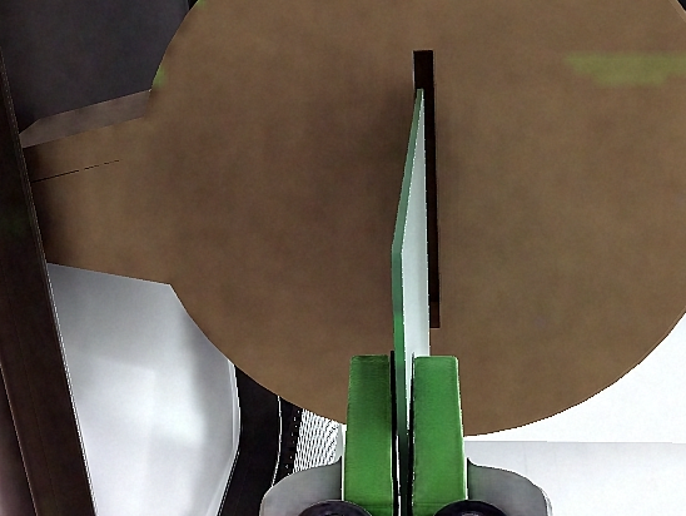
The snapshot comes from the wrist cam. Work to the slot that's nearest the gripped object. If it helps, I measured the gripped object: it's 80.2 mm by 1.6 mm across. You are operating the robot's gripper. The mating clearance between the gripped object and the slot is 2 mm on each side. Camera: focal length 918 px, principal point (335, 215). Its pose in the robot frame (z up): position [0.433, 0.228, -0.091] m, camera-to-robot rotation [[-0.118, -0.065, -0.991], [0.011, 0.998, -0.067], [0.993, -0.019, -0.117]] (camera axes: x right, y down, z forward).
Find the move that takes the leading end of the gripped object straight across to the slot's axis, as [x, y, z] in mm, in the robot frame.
[3.4, -6.6, 0.9]
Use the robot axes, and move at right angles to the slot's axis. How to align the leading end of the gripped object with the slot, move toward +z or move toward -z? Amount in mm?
1 mm +z
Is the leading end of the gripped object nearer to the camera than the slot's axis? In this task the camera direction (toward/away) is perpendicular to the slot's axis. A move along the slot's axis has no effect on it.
no
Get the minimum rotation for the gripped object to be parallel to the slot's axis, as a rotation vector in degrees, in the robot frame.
[0, -1, 4]
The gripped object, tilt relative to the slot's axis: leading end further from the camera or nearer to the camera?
further
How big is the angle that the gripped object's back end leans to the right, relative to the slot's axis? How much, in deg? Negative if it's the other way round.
-0.8
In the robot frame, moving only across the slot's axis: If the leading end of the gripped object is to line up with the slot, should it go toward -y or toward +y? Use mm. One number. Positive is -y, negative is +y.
7
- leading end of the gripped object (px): (423, 230)
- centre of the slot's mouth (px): (426, 198)
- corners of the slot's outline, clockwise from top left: (411, 50), (432, 50), (440, 328), (421, 328)
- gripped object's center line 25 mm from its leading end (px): (421, 264)
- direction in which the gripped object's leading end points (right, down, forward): [0.12, -0.33, 0.94]
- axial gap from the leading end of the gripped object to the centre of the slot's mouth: 6 mm
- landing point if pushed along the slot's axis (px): (424, 222)
